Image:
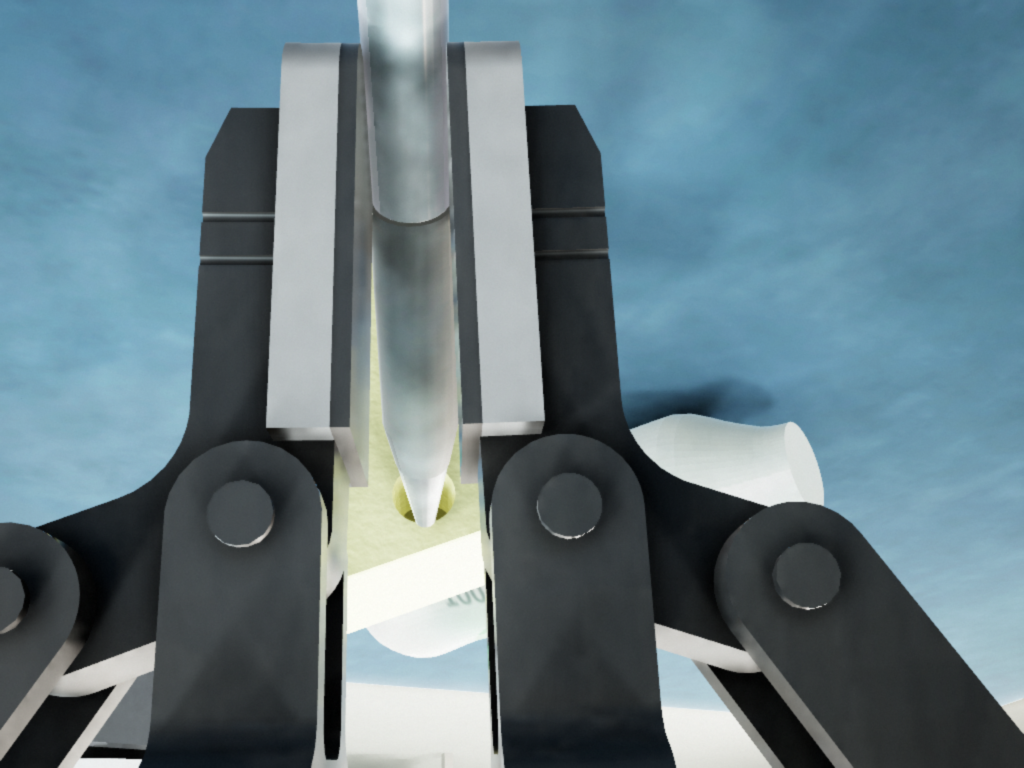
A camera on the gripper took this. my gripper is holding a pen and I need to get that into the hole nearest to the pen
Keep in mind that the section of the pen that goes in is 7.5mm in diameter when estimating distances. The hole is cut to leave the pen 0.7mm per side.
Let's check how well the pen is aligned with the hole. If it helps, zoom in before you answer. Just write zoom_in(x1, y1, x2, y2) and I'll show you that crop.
zoom_in(270, 340, 580, 650)
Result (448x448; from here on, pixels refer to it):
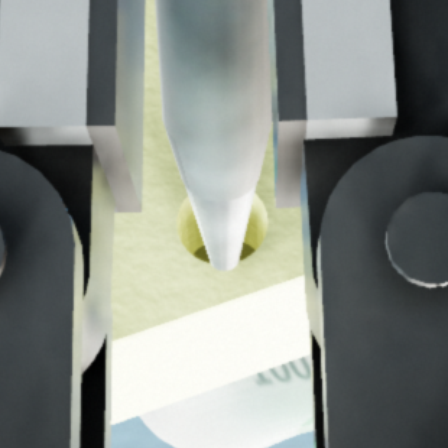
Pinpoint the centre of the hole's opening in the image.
(222, 222)
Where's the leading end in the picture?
(224, 259)
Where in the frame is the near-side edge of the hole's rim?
(224, 264)
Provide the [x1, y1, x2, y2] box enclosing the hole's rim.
[176, 181, 268, 264]
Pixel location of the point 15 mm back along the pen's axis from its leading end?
(220, 156)
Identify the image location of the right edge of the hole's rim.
(268, 219)
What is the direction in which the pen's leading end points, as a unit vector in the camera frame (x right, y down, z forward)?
[-0.03, 0.70, 0.72]
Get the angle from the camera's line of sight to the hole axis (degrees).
24
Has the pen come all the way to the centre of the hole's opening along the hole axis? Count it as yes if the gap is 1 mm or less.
Yes
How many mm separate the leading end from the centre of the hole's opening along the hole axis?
0.9 mm
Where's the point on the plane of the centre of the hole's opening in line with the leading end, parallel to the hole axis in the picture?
(224, 262)
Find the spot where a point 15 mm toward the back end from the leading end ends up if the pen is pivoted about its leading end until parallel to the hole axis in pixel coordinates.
(220, 193)
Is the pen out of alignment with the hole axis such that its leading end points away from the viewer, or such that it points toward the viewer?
Toward
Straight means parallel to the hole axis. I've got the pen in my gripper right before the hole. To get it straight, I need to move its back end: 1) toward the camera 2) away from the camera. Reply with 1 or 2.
1
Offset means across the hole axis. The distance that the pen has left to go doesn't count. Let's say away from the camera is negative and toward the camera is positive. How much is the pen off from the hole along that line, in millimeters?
+4.3 mm
